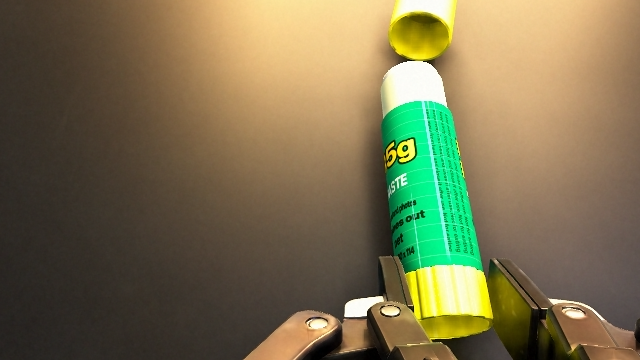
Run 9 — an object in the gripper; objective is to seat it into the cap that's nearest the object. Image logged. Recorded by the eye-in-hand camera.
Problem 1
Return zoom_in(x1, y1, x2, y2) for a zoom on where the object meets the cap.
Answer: zoom_in(280, 10, 600, 330)
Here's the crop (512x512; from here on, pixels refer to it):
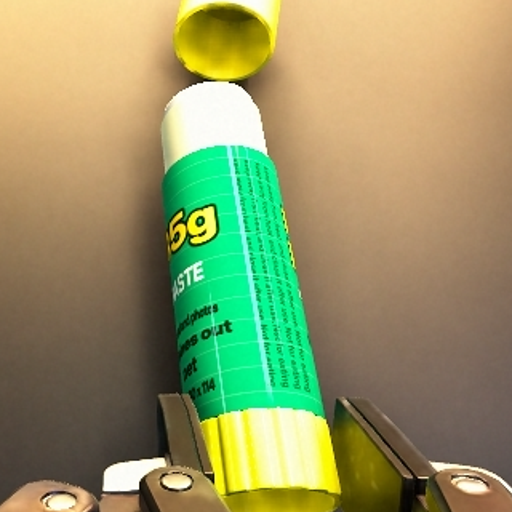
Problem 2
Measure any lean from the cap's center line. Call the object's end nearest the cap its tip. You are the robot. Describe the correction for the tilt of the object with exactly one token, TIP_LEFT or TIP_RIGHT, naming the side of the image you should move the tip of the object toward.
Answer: TIP_RIGHT
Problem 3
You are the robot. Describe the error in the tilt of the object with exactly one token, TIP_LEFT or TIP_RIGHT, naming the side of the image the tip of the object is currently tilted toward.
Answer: TIP_LEFT
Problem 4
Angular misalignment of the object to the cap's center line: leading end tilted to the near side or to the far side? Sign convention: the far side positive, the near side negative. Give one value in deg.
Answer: -1
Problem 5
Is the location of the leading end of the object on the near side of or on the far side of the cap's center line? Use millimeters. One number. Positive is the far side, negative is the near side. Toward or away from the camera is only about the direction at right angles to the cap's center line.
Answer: -0.9
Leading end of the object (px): (207, 112)
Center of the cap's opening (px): (222, 44)
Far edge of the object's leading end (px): (202, 141)
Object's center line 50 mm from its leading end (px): (230, 263)
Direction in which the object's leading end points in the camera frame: [-0.01, -0.85, 0.53]
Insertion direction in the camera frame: [0.24, -0.82, 0.52]
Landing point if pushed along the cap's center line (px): (222, 41)
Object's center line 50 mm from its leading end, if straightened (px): (179, 257)
